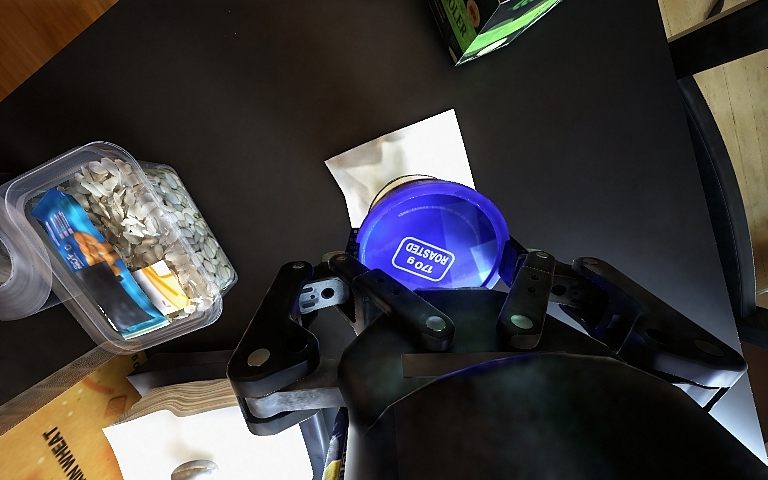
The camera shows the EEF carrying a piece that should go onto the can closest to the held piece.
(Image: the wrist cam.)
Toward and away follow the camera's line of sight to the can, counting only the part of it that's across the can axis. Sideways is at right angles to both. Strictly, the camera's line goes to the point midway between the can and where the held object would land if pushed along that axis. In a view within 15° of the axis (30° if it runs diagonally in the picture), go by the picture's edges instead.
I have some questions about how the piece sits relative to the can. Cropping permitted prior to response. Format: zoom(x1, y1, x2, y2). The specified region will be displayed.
zoom(310, 110, 540, 340)
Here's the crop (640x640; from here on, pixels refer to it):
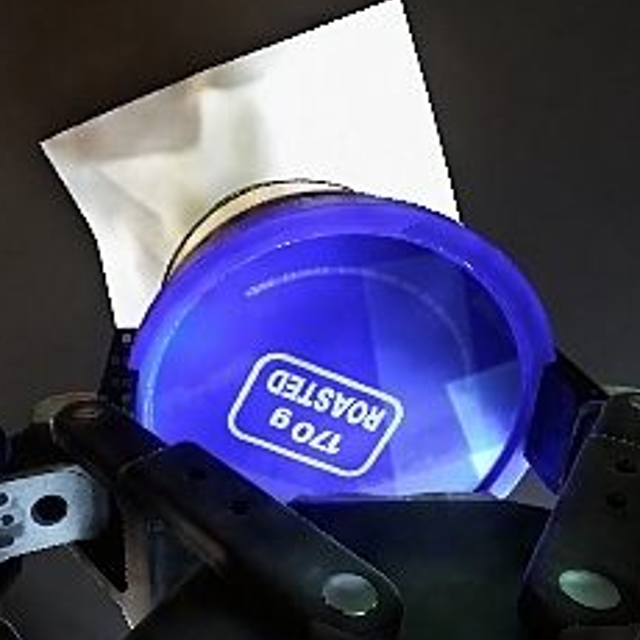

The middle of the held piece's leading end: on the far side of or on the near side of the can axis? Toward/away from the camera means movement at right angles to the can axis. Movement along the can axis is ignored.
far side

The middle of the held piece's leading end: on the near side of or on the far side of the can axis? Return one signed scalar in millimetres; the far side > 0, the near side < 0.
1.2

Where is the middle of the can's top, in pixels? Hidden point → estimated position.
[320, 370]

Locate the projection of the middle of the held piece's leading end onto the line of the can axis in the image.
[331, 393]

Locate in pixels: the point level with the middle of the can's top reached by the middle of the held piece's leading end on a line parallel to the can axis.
[320, 375]

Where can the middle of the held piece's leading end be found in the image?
[331, 399]

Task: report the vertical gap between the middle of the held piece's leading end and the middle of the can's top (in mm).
17.2 mm

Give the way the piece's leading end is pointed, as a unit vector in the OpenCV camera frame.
[-0.02, -0.45, 0.89]

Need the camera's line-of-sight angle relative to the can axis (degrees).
18°

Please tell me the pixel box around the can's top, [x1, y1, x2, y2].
[145, 189, 498, 528]

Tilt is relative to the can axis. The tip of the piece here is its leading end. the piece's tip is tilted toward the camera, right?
yes

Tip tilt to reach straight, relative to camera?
11° away from the camera.
